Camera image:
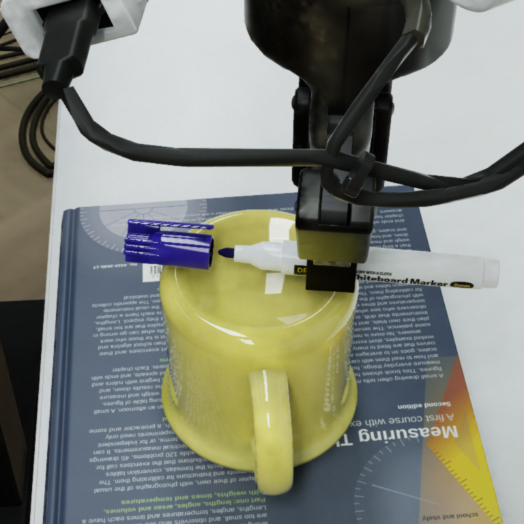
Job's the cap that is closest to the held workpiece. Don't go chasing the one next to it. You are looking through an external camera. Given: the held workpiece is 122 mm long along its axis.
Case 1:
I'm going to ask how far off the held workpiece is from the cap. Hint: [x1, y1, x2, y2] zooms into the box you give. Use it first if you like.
[180, 200, 280, 300]
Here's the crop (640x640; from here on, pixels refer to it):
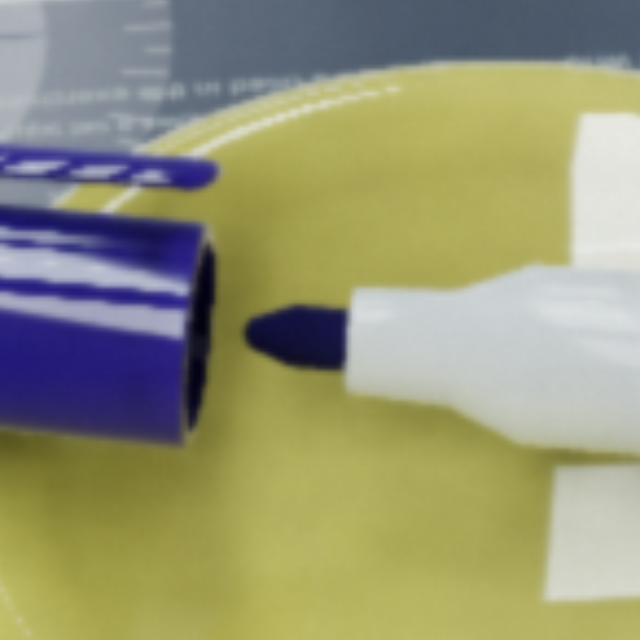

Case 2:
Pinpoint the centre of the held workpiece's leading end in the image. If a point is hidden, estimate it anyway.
(242, 332)

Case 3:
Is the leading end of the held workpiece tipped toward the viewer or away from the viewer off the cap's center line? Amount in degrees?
0°

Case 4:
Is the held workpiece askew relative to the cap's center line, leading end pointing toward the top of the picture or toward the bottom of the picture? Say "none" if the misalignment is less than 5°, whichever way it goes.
none

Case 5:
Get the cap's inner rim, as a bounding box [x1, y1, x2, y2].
[185, 241, 213, 431]

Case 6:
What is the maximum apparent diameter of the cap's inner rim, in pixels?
191 px

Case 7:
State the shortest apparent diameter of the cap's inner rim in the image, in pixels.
21 px

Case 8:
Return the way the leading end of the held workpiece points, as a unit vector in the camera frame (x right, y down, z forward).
[-0.99, -0.08, 0.06]

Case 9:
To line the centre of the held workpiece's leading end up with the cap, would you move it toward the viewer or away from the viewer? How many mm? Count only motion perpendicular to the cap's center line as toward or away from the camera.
Hard to tell from this view: somewhere between 9.0 mm toward and 3.0 mm away. I'd look again from closer, or from another side.

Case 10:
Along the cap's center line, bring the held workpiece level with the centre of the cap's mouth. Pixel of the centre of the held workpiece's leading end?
(202, 328)

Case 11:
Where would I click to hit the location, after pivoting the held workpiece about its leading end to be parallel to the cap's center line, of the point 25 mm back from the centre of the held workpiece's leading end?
(606, 367)

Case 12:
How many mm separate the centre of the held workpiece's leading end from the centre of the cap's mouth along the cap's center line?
2.7 mm

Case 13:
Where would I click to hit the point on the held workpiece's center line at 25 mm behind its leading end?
(606, 360)

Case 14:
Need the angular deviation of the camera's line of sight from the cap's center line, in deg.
84°
